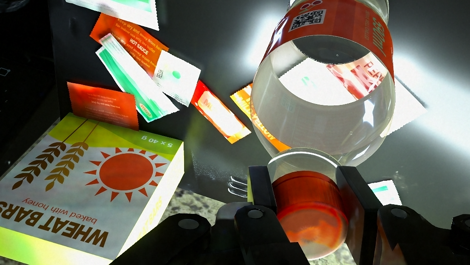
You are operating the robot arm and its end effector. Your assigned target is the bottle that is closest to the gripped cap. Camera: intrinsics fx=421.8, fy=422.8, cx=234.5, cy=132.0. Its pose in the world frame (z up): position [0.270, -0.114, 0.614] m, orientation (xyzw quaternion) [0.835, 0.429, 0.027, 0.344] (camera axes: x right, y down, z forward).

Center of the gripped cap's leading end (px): (301, 201)
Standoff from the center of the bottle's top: 10.4 mm

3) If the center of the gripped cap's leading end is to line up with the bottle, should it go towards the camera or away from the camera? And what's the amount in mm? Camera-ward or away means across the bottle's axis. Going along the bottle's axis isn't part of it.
0.4 mm towards
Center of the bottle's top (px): (305, 182)
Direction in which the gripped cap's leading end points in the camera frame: [0.01, -0.53, 0.85]

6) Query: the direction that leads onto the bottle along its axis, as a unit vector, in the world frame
[0.00, 0.00, -1.00]

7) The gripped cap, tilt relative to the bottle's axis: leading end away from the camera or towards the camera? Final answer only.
Away

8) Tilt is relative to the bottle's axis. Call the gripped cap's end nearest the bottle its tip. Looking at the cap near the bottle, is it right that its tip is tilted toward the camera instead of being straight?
No

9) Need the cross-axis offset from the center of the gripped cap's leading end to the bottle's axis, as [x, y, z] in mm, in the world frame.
[-0.2, 0.3, 0.0]

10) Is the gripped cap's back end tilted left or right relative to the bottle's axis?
Right

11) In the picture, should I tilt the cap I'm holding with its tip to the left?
No
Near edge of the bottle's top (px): (311, 150)
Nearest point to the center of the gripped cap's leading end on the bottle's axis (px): (302, 200)

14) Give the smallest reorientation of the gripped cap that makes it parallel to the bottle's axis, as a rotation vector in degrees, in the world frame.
[15, -4, 0]

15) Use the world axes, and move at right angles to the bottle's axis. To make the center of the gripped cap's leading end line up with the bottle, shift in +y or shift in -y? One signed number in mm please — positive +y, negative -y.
+0.3
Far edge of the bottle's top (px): (300, 209)
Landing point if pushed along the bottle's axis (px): (305, 182)
